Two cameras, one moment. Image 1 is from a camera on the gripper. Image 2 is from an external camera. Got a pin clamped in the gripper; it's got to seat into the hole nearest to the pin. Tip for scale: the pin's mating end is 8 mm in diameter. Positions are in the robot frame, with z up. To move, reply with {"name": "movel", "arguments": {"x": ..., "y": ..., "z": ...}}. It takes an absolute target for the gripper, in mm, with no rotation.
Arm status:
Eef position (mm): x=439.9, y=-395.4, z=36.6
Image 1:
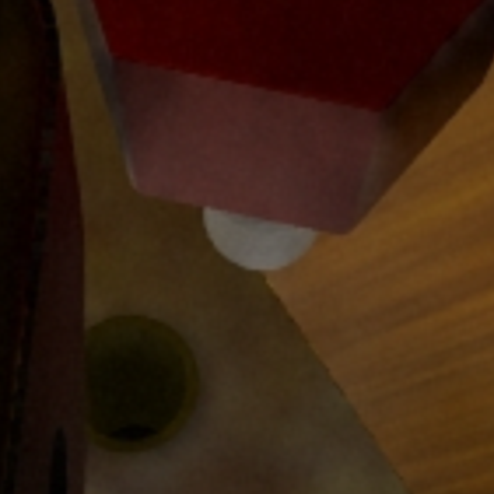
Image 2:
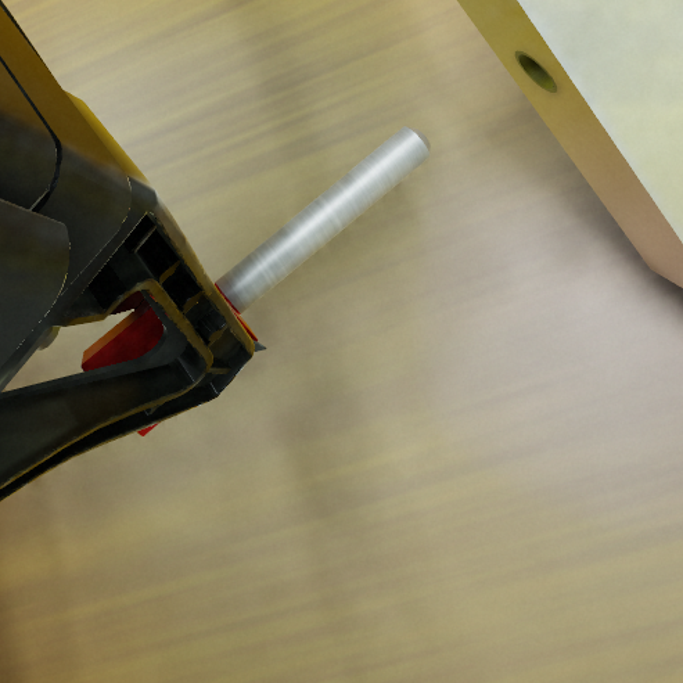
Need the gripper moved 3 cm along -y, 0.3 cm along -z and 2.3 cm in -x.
{"name": "movel", "arguments": {"x": 416.9, "y": -425.4, "z": 33.6}}
